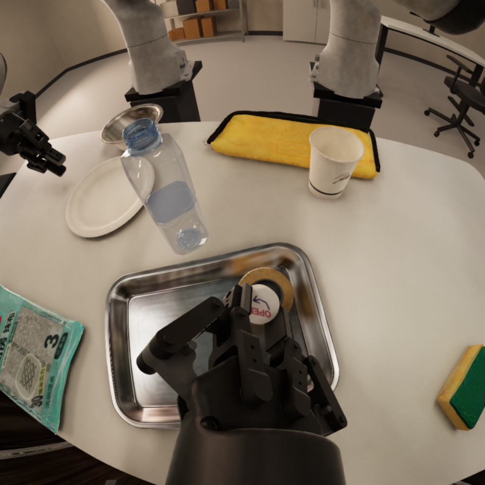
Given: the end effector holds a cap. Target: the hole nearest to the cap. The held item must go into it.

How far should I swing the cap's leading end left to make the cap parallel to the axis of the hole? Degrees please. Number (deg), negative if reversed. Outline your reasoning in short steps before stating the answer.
Leading end at (257, 302)
10 mm back along its center line: (260, 306)
If it were straight, that would be at (257, 304)
The difference has a component of 2.9 px right
At about 1.25 px/mm, that's 2.9 / 1.25 = 2.3 mm
Its tail end leans asin(2.3 / 10) = 13° that way, so its leading end points left
So: -13
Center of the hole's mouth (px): (264, 297)
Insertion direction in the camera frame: [0.02, 0.06, 1.00]
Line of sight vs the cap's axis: 23 deg
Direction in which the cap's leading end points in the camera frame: [-0.21, -0.05, 0.98]

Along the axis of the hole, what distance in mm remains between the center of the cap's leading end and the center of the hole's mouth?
Hard to tell from nearly end-on: about 12 to 38 mm. A side view would settle it.
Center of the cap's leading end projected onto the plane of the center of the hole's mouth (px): (255, 296)
